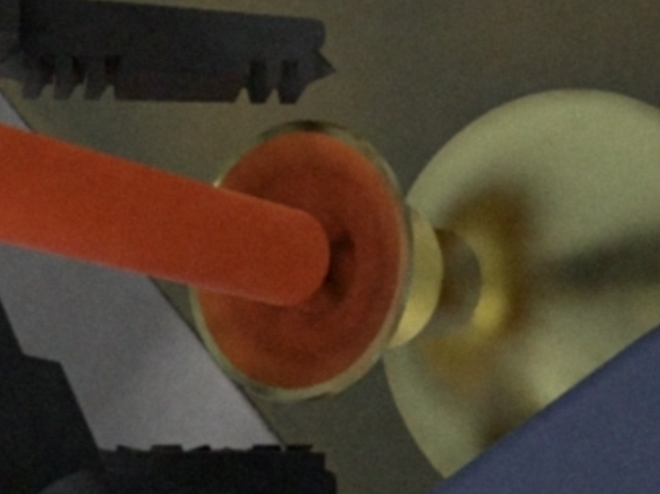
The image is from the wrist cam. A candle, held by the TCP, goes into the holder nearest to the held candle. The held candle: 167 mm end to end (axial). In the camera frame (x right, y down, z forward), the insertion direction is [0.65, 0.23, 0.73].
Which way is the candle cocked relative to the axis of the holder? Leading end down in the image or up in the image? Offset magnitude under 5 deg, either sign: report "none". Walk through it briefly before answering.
Leading end at (293, 258)
30 mm back along its center line: (137, 218)
If it were straight, that would be at (127, 229)
The difference has a component of 13.0 px up in the image
At about 9.29 px/mm, that's 13.0 / 9.29 = 1.4 mm
Its rear end leans asin(1.4 / 30) = 3° that way, so its leading end points down in the image
Final answer: none
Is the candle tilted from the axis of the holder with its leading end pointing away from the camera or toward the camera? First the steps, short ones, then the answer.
Leading end at (293, 258)
30 mm back along its center line: (137, 218)
If it were straight, that would be at (127, 229)
The difference has a component of 7.8 px toward the camera
At about 6.77 px/mm, that's 7.8 / 6.77 = 1.2 mm
Its rear end leans asin(1.2 / 30) = 2° that way, so its leading end points away from the camera
Final answer: away
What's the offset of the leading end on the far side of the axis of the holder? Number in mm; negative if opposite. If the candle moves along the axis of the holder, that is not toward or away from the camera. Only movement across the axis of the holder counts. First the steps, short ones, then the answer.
Leading end at (293, 258), holder at (292, 258)
Gap along the axis ≈ 6.2 mm
Pushed straight in, it lands at (323, 263)
Its miss has a component of 31.6 px toward the camera
Scale that way ≈ 6.46 px/mm
Offset = 31.6 / 6.46 = 4.9 mm
Final answer: -4.9
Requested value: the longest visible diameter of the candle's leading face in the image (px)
97 px
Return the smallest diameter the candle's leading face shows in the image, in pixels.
78 px
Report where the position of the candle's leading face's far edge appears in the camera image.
(255, 251)
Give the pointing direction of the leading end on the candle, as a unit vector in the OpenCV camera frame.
[0.61, 0.27, 0.74]
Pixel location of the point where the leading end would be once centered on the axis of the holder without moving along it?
(261, 253)
